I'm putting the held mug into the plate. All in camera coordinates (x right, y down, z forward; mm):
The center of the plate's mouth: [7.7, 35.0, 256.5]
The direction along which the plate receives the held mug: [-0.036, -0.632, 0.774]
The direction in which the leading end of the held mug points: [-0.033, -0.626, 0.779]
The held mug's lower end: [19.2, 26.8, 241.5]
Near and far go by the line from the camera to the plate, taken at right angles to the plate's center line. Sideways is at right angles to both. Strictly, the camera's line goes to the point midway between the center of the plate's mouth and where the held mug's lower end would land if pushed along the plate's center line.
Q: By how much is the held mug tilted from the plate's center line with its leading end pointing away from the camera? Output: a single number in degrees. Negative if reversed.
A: +1

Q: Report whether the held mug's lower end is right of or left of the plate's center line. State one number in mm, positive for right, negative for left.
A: +13

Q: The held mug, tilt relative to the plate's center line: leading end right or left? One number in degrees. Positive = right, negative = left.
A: 0

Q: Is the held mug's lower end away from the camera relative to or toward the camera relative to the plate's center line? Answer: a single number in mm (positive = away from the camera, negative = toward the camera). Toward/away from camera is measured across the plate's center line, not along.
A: -15
